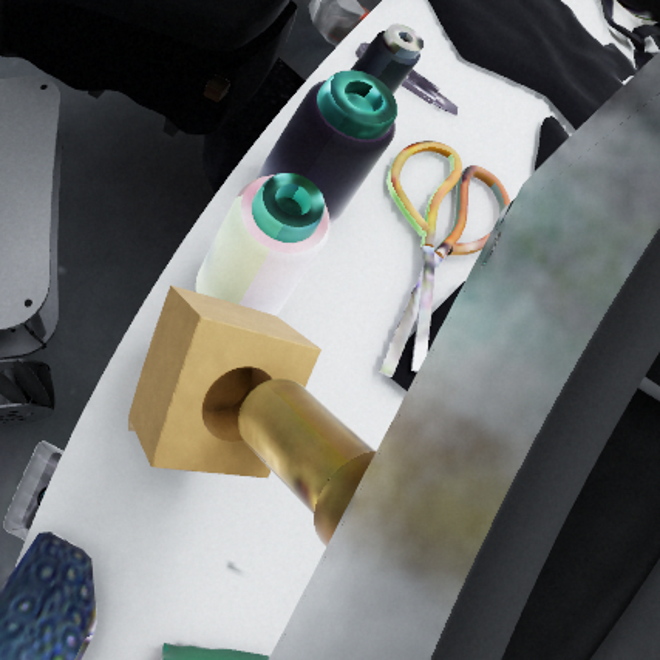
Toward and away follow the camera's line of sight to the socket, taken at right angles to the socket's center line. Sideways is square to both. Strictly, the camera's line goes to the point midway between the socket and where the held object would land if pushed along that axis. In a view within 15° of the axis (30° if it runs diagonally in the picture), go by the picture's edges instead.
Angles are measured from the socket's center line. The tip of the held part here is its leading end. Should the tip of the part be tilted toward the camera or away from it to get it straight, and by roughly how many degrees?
Toward the camera, 5°
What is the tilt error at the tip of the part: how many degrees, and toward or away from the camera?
5° away from the camera
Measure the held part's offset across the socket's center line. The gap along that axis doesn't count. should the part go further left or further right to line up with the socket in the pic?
further left
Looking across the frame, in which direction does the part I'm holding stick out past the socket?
To the right.
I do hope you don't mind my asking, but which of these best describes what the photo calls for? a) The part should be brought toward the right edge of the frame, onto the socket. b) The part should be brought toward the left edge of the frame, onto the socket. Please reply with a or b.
b
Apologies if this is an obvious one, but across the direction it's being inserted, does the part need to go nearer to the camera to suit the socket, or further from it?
nearer
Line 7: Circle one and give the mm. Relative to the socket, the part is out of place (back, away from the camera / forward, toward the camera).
Back, away from the camera, 8.3 mm
